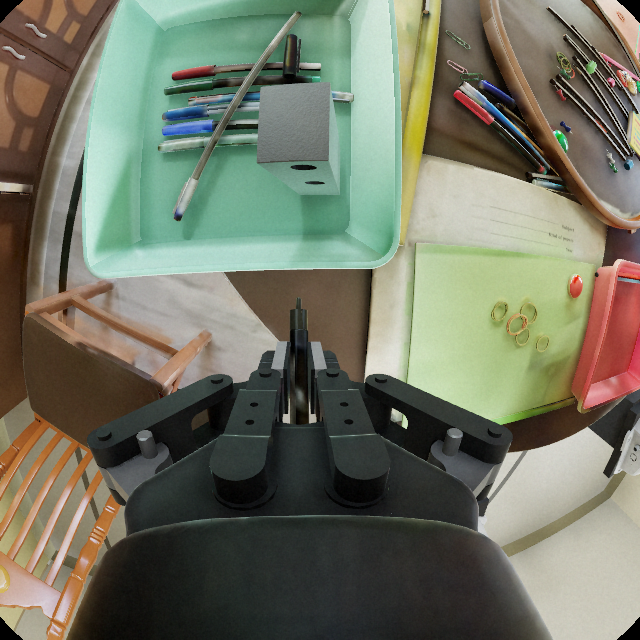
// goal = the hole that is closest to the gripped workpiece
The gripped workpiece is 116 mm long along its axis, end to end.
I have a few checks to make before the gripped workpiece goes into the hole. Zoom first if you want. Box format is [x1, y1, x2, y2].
[160, 130, 450, 420]
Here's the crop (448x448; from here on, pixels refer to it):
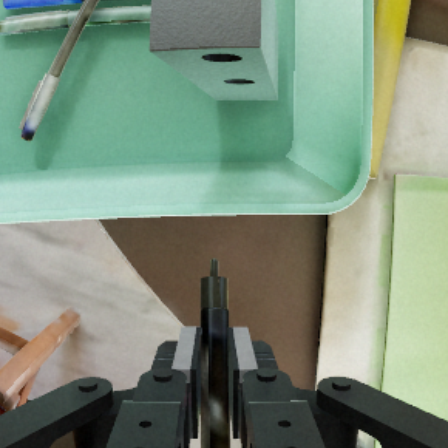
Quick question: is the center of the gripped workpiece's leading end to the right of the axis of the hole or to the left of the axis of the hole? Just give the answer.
Left
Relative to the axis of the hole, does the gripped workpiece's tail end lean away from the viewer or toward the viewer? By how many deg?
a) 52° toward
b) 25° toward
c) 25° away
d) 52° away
b
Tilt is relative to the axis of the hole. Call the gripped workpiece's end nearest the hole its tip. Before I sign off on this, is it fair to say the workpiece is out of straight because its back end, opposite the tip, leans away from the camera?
No
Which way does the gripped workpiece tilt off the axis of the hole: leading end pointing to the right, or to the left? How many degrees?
0°
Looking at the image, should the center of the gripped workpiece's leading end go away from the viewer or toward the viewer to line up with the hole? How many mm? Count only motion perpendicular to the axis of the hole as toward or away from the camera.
Can't tell exactly from this view: probably between 10.0 mm toward and 0.0 mm. A closer look or another angle would help.
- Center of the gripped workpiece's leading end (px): [214, 258]
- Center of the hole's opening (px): [222, 57]
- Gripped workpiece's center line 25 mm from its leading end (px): [214, 330]
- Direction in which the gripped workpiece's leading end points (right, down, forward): [-0.01, -0.99, 0.15]
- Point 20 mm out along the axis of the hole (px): [220, 116]
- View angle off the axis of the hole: 77°
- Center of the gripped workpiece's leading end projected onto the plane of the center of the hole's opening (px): [216, 60]
